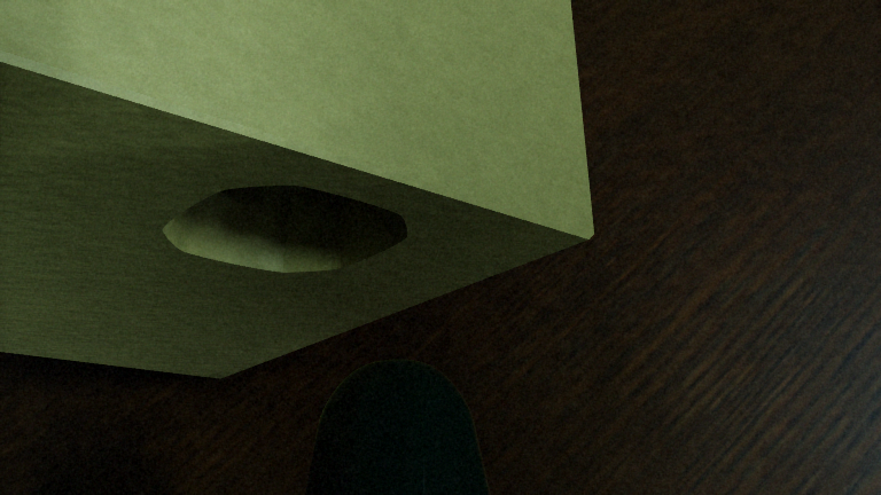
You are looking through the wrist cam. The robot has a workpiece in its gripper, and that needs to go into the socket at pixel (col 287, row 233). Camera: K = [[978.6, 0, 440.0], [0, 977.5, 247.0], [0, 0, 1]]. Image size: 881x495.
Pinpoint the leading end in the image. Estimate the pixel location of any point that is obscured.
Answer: [395, 362]
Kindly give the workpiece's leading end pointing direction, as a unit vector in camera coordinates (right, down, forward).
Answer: [-0.03, -0.94, 0.33]
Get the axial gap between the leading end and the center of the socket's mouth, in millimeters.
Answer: 9.9 mm
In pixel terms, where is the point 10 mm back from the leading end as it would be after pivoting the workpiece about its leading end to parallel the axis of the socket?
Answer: [398, 461]
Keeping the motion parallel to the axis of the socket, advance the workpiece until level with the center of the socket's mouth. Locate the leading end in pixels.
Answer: [393, 270]
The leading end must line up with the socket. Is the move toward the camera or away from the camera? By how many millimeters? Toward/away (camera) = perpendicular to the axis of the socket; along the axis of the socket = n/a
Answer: Toward, 11.1 mm
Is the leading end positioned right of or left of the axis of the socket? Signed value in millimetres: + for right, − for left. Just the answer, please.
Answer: 10.4
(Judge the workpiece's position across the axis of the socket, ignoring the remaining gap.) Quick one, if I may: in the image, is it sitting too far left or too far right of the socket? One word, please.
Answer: right
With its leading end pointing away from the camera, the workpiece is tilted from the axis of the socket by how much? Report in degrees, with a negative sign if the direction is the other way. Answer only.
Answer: 0
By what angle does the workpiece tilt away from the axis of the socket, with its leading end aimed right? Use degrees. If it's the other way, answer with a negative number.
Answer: 0
